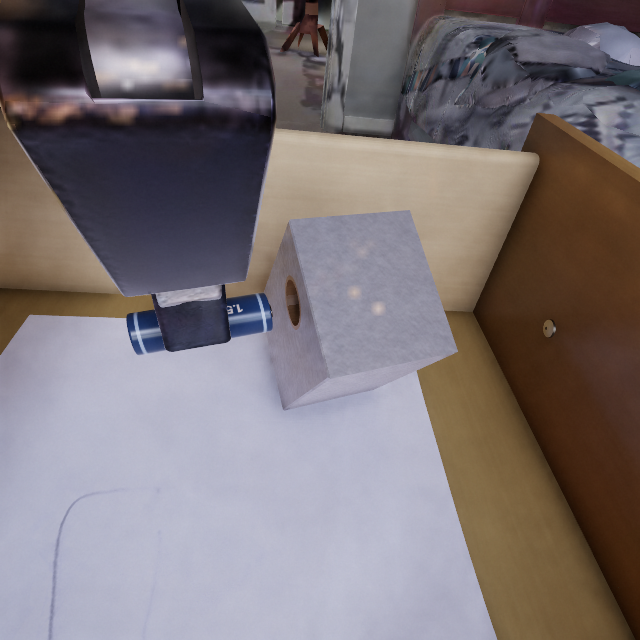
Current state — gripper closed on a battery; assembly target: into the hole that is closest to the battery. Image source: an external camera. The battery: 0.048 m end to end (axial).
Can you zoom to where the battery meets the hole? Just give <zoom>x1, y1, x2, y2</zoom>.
<zoom>70, 170, 330, 430</zoom>
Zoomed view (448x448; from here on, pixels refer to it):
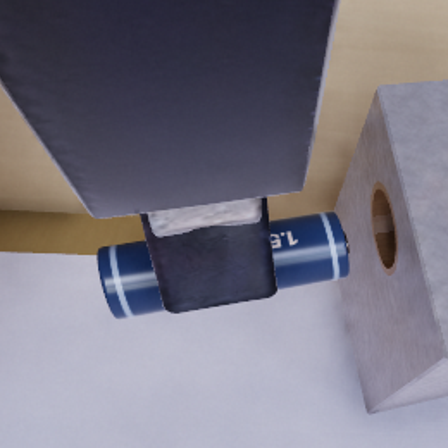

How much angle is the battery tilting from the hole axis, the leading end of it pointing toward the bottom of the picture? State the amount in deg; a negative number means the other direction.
-2

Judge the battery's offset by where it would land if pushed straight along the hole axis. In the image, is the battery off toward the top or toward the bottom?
Bottom

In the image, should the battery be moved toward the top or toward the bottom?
Top

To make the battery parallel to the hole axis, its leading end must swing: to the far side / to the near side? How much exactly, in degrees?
4 degrees to the far side

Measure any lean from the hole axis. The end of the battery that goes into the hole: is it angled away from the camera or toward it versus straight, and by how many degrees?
Toward the camera, 4°
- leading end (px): x=346, y=244
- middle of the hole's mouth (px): x=383, y=229
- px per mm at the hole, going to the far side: 1.2
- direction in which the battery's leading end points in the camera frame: [0.95, -0.18, 0.25]
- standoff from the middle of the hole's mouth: 8 mm
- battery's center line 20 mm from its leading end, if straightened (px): x=251, y=258
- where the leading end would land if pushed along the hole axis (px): x=384, y=238
